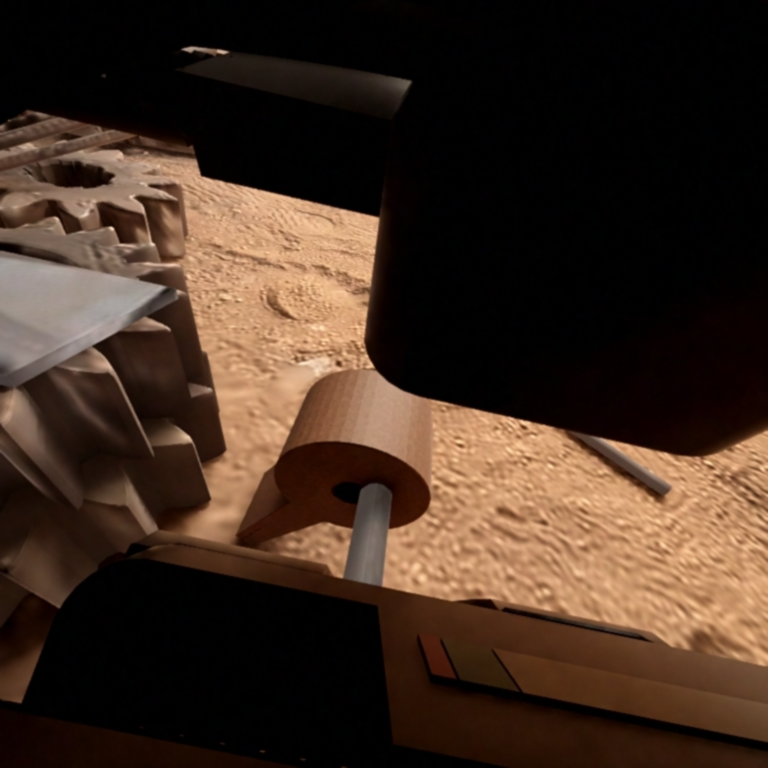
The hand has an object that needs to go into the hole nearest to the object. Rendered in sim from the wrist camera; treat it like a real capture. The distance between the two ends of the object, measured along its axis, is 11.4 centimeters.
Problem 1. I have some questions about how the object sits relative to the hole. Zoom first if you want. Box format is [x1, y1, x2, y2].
[260, 440, 460, 640]
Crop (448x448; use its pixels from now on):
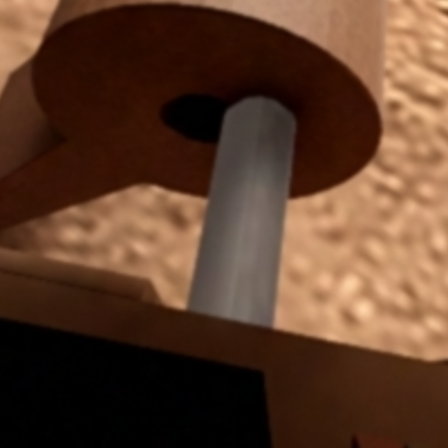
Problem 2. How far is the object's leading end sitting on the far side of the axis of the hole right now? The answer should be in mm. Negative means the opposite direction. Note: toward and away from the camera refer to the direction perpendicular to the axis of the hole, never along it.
-5
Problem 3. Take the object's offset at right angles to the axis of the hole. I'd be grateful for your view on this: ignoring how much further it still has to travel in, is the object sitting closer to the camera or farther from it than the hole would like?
closer
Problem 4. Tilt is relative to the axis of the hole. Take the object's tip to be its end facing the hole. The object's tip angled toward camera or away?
away
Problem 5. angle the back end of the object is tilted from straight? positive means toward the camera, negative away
+8°
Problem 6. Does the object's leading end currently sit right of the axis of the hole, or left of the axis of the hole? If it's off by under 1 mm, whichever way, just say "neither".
Right
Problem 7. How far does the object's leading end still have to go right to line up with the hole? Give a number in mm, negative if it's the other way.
-10
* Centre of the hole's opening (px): (203, 119)
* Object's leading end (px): (259, 120)
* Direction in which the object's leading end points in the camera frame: [0.11, -0.55, 0.83]
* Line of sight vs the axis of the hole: 61 deg
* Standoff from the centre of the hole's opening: 1 mm
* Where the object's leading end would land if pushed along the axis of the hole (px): (260, 116)
